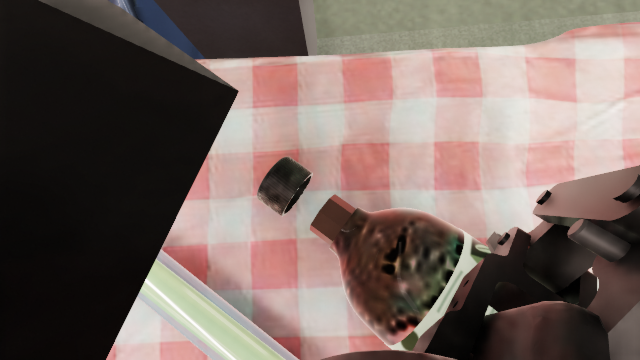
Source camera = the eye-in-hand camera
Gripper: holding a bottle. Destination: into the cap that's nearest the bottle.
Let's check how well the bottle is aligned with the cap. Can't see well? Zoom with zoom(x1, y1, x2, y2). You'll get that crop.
zoom(240, 80, 470, 310)
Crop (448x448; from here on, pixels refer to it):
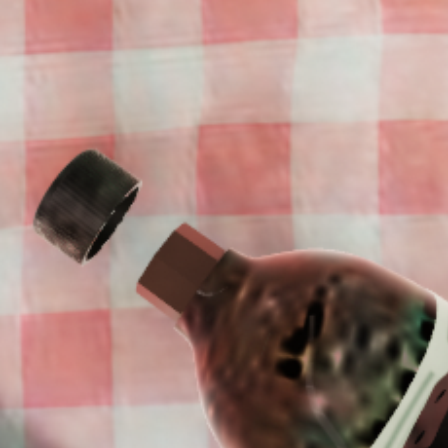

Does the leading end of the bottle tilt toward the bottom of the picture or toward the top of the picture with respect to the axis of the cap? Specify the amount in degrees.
up, 0.8°

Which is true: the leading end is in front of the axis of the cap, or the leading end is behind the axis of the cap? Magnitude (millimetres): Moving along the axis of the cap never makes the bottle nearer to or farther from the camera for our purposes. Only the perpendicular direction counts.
Can't tell exactly from this view: probably between 3 mm in front and 14 mm behind. I'd look again from closer, or from another side.

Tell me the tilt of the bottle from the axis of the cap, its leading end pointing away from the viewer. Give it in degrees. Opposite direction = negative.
6.5

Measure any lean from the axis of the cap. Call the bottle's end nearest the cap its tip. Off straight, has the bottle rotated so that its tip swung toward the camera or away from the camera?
Away from the camera

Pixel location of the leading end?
[160, 256]

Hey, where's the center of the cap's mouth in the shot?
[112, 223]

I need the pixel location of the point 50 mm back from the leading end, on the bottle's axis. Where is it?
[317, 370]

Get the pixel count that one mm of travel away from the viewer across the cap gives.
0.5

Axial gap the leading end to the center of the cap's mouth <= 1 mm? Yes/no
no

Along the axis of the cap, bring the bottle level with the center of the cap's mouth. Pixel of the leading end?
[113, 224]

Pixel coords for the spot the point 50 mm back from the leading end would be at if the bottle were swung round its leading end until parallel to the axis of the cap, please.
[314, 364]
